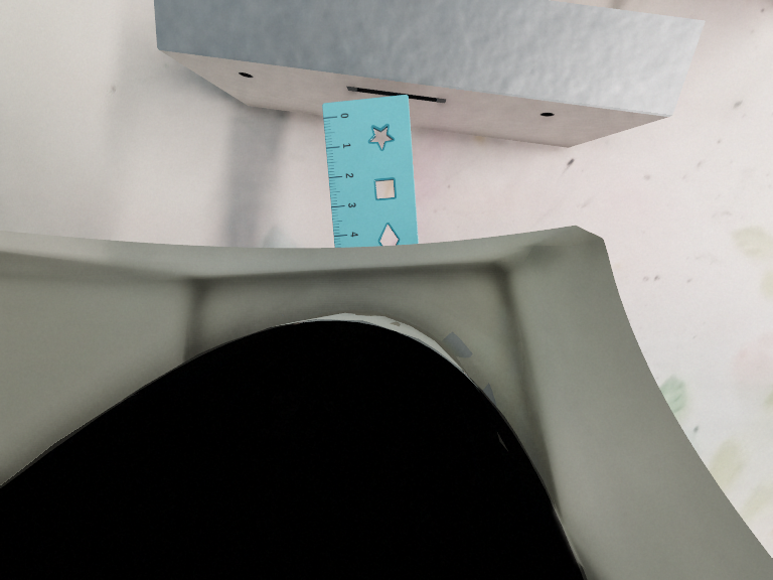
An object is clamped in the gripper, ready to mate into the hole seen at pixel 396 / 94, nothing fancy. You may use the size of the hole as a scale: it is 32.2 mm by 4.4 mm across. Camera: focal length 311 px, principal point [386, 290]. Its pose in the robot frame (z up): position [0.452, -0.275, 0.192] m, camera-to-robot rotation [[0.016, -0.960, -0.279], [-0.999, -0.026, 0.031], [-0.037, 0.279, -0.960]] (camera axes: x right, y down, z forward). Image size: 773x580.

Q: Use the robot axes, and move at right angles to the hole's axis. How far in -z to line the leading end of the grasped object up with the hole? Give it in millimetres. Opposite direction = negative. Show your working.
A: Move right ≈ 11.2 mm, along [-0.11, -0.99, -0.08]
Move away from the camera ≈ 19.2 mm, along [0.01, 0.08, -1.00]
z: 11.2 × -0.08 + 19.2 × -1.0 = -20.1 mm
=> 20.1
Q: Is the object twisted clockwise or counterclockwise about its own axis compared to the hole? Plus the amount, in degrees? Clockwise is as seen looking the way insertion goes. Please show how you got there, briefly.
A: Across its leading end, its midline runs from [322, 104] to [408, 95]
Matched to the hole, that would run from [322, 103] to [408, 95]
So it's rolled about 0°
=> 0°
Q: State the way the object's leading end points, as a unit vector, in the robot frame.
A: [0.97, 0.10, -0.22]
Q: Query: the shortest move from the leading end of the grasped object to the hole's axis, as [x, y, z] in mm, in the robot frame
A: [-1.0, -9.5, -20.0]
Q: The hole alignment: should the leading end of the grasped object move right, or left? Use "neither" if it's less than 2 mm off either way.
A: right
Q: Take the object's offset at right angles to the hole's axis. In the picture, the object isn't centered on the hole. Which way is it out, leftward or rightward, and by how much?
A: Leftward, 11.2 mm
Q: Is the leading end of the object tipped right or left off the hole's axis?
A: left
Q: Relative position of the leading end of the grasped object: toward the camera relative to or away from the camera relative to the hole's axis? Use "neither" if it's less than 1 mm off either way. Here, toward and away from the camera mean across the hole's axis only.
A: toward
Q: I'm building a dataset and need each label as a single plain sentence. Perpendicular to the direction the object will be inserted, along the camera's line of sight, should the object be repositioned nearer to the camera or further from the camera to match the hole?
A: It should be repositioned further from the camera.
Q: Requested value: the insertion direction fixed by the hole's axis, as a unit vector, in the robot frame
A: [0.99, -0.11, 0.00]
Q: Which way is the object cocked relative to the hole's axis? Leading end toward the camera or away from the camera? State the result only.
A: away
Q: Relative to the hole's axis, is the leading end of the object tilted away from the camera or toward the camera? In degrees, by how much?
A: away, 14°
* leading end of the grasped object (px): [364, 99]
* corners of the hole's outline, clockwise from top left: [355, 87], [437, 98], [436, 101], [356, 91]
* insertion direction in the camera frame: [0.12, -0.95, -0.28]
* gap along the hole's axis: 8.4 mm
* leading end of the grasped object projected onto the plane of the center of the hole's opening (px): [367, 71]
